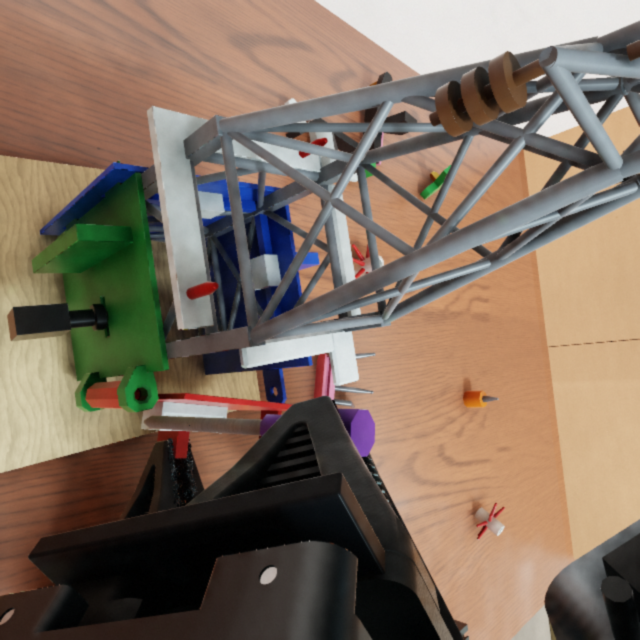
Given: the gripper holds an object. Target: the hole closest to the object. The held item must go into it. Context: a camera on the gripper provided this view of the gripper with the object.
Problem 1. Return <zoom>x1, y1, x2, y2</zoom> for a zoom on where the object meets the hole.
<zoom>90, 370, 220, 500</zoom>
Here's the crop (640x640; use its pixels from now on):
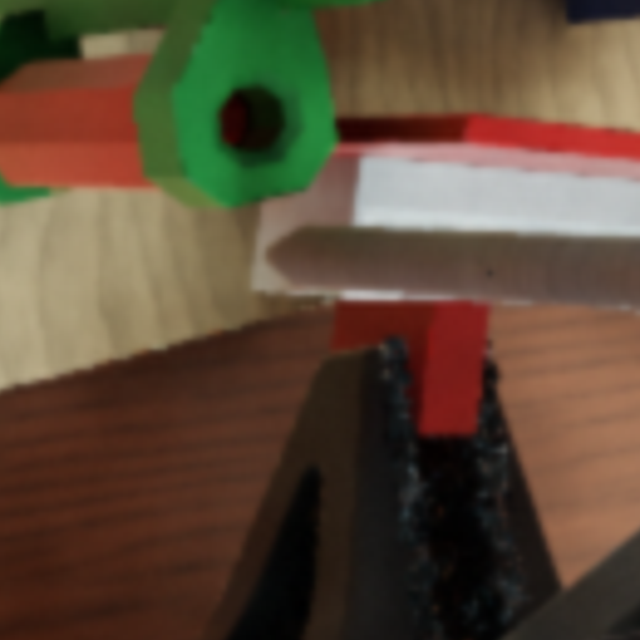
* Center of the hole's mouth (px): (257, 118)
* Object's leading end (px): (273, 254)
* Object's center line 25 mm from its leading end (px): (433, 262)
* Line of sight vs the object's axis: 33 deg
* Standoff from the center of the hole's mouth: 4 mm
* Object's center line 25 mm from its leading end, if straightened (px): (396, 260)
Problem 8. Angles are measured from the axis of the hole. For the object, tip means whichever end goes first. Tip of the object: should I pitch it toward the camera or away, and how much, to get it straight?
Away, 9°
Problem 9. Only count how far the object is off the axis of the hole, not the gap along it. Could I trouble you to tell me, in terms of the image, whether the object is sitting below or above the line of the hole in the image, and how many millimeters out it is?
Below, 13 mm
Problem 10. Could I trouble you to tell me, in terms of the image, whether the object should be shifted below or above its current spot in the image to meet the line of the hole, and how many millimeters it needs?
Above, 13 mm
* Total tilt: 9 deg
